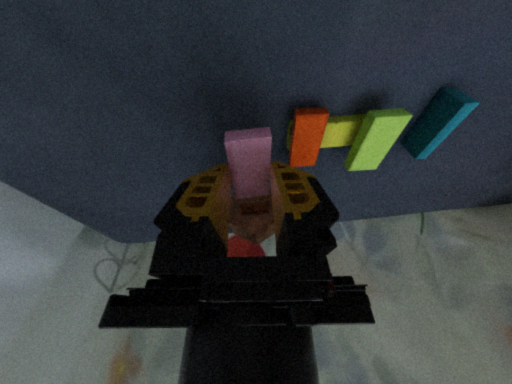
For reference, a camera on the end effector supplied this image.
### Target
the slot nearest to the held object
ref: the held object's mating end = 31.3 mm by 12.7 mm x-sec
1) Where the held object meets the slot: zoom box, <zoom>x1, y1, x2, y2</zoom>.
<zoom>200, 120, 320, 240</zoom>
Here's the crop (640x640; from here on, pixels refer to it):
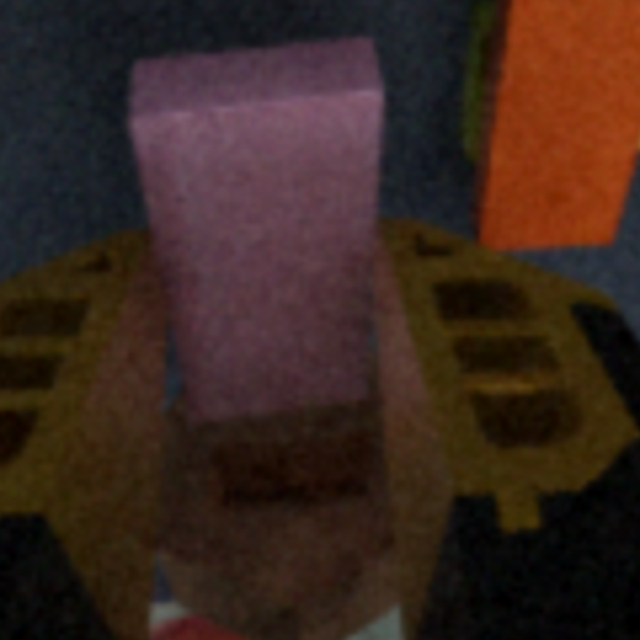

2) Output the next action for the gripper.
Twist the held object 5° clockwise, as seen from its back end. Then guide it straight in.

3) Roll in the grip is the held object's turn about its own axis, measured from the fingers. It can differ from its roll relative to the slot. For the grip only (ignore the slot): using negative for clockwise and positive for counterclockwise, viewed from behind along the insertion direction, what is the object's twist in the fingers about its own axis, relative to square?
8°

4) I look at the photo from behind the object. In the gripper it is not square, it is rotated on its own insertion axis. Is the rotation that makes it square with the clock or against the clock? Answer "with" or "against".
with

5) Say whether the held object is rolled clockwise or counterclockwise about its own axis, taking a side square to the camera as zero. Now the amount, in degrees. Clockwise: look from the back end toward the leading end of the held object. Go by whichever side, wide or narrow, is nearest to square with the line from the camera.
4° counterclockwise

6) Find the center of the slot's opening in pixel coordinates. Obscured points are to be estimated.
(289, 470)

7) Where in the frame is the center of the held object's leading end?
(278, 387)

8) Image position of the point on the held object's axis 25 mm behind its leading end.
(271, 287)

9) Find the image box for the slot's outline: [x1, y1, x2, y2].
[206, 433, 375, 507]

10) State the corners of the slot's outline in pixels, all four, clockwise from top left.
(207, 446), (367, 433), (375, 495), (206, 507)

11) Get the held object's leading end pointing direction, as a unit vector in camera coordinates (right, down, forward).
[0.03, 0.61, 0.79]

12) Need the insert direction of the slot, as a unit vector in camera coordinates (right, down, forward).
[0.05, 0.60, 0.80]

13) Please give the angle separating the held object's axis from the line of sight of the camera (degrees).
38

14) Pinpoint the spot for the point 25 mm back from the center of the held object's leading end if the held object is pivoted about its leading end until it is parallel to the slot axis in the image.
(266, 289)

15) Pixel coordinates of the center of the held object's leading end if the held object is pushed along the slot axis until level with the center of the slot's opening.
(287, 468)
